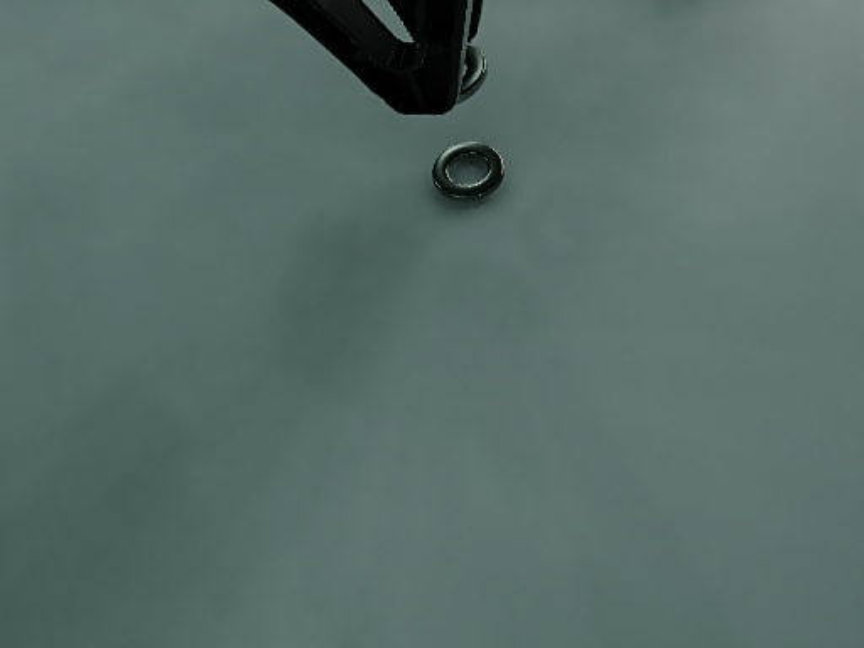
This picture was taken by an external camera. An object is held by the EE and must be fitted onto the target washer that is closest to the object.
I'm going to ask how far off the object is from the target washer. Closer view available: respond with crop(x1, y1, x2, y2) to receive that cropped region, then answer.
crop(350, 10, 570, 230)
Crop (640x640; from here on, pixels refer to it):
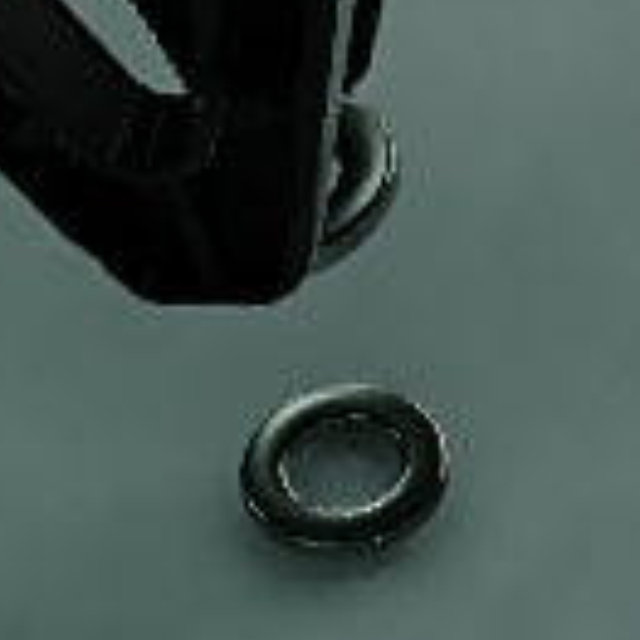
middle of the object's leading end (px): (276, 199)
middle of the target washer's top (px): (342, 461)
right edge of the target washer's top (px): (448, 444)
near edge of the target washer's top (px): (354, 544)
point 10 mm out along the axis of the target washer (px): (333, 381)
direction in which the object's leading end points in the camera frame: [0.27, 0.44, 0.86]
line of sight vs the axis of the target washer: 42°
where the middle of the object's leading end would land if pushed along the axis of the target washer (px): (314, 460)
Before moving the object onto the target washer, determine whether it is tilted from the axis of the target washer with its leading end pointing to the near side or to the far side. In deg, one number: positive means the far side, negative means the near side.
-1
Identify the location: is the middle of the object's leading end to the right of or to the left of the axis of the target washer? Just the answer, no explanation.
left
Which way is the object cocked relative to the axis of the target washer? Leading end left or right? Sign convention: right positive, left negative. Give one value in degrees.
7
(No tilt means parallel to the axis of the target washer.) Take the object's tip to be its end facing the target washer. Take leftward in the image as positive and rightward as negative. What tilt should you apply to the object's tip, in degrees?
7°
